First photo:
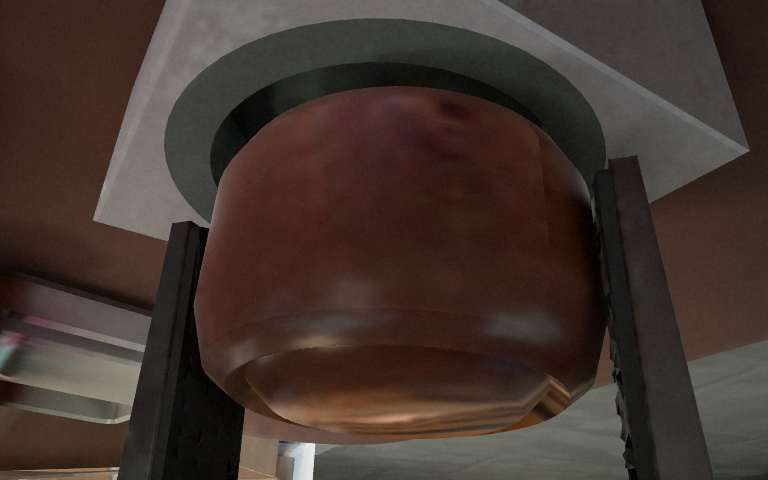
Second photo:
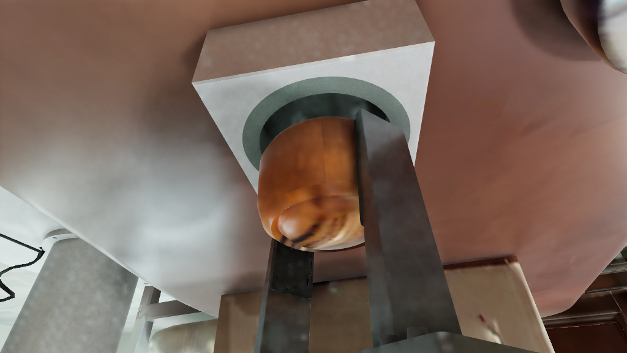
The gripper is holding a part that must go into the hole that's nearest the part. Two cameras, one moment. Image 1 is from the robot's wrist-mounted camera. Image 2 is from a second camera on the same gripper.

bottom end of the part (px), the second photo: (326, 161)
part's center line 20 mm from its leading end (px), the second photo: (329, 193)
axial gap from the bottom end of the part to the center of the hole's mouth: 6 mm
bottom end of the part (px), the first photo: (402, 201)
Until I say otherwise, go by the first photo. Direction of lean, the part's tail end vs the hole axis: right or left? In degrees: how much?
0.8 degrees left
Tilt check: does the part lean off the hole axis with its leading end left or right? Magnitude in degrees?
0.8 degrees right
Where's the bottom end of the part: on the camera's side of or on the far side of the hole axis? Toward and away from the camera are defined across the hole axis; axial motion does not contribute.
camera's side
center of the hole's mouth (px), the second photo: (326, 146)
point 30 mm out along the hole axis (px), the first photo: (379, 327)
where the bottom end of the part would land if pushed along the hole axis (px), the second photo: (325, 153)
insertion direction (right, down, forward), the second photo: [-0.04, -0.81, 0.59]
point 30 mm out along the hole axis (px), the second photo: (330, 195)
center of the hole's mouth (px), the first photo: (383, 187)
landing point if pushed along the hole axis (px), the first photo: (402, 177)
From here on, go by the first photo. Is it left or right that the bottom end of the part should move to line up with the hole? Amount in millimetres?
4 mm left
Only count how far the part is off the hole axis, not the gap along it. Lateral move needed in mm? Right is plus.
-4 mm
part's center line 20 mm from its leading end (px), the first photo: (399, 296)
